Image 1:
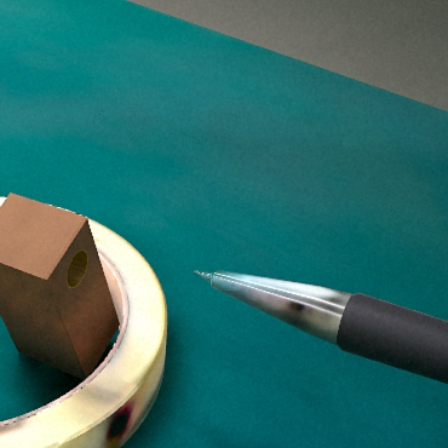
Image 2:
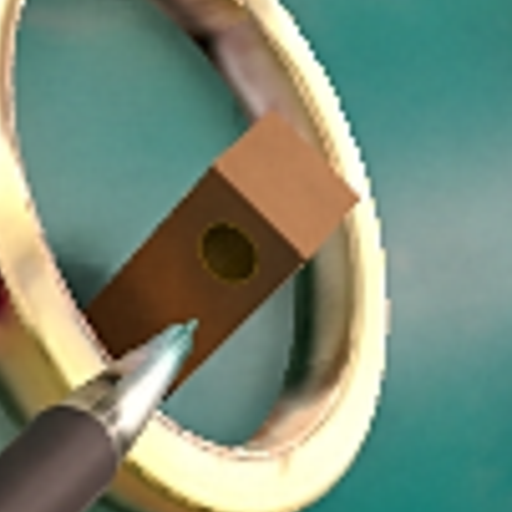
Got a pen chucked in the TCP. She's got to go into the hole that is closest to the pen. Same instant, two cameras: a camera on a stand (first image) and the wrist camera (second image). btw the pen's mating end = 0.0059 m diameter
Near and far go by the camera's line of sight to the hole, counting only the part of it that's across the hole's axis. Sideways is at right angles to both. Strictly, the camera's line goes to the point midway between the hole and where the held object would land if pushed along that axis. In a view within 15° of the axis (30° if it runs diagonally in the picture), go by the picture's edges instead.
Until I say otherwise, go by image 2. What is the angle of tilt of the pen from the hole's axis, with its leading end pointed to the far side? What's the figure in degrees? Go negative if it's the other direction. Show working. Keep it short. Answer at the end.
If it were straight, the pen would be seen about 39° from end-on
It's seen about 38° from end-on
Its rear end leans 39 - 38 = 1° to the near side, so its leading end points to the far side
Final answer: +1
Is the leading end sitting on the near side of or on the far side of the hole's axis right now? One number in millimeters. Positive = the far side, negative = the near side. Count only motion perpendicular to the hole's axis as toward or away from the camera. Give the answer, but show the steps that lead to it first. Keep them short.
Image 2: leading end at (195, 322), hole at (228, 253)
Image 1: leading end at (193, 271), hole at (77, 268)
Let g be the gap along the axis, d the offset away from image 2's camera, and s the offset downward in image 2
s ≈ 2.7 mm
In image 2 it looks 7.6 mm out along the axis: 0.59 g + 0.81 d - 0.01 s = 7.6
In image 1 it looks 19.3 mm out along the axis: 0.9 g + 0.38 d + 0.21 s = 19.3
Solving: g = 24.3 mm, d = -8.3 mm
Final answer: -8.3
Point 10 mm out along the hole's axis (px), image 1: (122, 285)
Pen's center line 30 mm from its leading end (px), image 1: (370, 328)
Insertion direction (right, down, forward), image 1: [-0.82, -0.26, 0.50]
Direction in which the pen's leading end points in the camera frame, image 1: [-0.82, -0.25, 0.51]
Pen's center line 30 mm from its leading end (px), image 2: (56, 467)
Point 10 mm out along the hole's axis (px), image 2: (192, 289)
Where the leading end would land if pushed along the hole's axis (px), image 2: (284, 228)
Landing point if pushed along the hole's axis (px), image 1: (75, 232)
